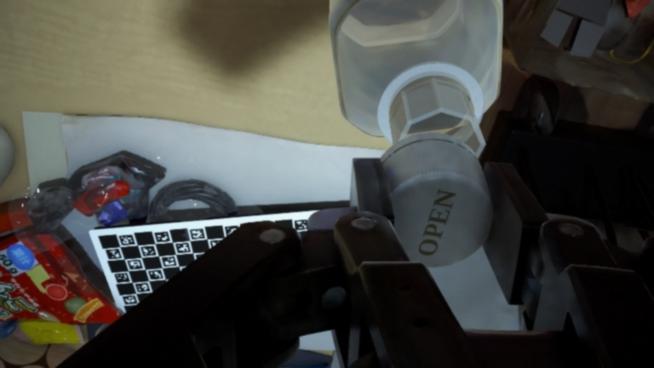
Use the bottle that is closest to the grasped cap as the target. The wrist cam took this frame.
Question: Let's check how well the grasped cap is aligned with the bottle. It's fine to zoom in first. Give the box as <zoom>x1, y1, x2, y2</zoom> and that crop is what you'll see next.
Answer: <zoom>350, 50, 550, 250</zoom>
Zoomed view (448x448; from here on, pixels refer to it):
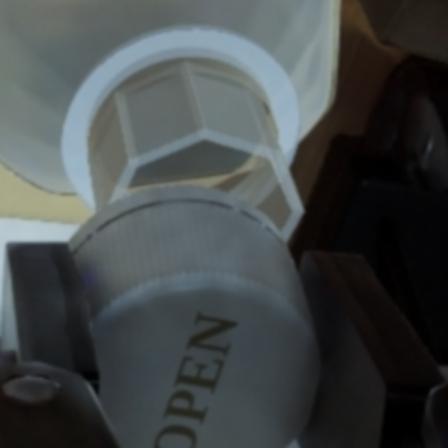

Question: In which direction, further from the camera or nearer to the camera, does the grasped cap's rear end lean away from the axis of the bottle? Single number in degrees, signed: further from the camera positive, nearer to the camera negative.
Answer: -7

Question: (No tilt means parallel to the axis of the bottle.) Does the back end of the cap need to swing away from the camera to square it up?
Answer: Yes

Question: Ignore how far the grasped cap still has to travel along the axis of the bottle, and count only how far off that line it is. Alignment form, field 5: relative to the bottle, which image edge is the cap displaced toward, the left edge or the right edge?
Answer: Left edge

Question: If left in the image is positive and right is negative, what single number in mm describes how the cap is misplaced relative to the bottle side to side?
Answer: +6.0 mm

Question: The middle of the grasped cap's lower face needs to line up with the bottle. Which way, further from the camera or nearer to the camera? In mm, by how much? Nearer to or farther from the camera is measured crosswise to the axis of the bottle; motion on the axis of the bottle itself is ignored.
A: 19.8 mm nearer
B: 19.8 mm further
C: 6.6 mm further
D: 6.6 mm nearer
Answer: D

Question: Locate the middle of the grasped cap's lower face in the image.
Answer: x=170, y=295

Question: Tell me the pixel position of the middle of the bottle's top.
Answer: x=201, y=217

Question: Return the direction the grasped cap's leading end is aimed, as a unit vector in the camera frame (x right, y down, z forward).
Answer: [0.01, -0.50, 0.86]

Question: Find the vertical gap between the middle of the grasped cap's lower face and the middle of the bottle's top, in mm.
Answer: 5.5 mm

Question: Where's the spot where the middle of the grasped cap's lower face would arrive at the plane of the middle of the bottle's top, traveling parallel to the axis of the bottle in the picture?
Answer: x=165, y=269

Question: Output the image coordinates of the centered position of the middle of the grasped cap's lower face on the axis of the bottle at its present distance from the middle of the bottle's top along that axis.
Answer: x=208, y=242
